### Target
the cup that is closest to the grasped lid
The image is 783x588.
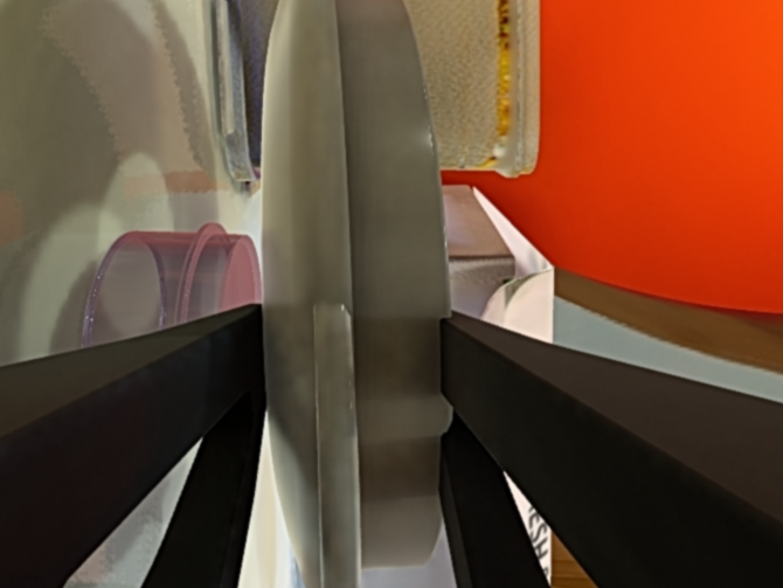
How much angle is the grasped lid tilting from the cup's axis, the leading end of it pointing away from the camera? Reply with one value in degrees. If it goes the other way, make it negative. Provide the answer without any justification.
-7

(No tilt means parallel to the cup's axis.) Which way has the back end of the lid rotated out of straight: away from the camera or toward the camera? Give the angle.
Away from the camera, 7°

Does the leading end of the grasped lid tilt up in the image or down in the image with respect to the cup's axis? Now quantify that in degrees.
1 deg down

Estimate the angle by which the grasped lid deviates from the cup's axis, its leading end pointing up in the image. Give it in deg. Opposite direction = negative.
-1
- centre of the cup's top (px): (245, 320)
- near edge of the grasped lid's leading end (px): (257, 213)
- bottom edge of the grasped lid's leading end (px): (281, 494)
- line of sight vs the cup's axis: 77 deg
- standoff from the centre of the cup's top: 8 mm
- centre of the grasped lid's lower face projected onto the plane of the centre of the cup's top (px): (248, 240)
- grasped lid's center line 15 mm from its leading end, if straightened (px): (339, 239)
